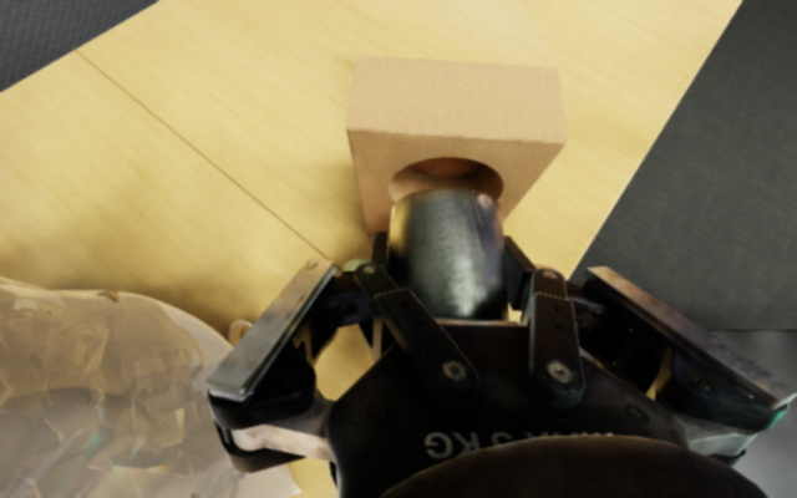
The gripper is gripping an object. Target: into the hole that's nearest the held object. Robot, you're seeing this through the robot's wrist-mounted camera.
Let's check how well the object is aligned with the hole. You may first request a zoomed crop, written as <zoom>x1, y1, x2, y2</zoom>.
<zoom>280, 100, 510, 330</zoom>
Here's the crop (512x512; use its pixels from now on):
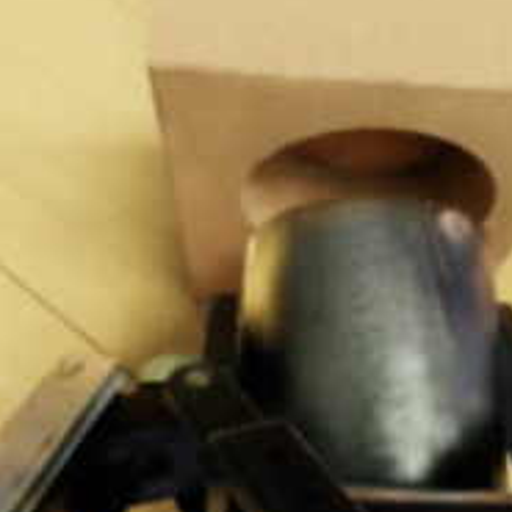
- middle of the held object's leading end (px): [366, 242]
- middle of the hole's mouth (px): [365, 206]
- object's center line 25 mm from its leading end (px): [365, 345]
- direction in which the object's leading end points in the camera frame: [0.05, -0.97, 0.24]
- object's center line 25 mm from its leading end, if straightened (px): [365, 341]
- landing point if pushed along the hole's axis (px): [367, 212]
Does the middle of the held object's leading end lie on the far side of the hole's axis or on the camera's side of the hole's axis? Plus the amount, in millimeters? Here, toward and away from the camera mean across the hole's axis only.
3 mm to the far side
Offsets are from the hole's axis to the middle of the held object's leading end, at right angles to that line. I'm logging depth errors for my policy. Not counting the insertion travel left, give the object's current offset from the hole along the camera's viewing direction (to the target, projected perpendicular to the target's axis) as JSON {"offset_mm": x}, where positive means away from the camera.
{"offset_mm": 3}
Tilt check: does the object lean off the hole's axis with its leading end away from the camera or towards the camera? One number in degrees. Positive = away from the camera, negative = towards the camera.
-6
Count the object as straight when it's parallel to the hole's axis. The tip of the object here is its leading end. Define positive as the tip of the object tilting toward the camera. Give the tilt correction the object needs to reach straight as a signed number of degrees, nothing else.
-6
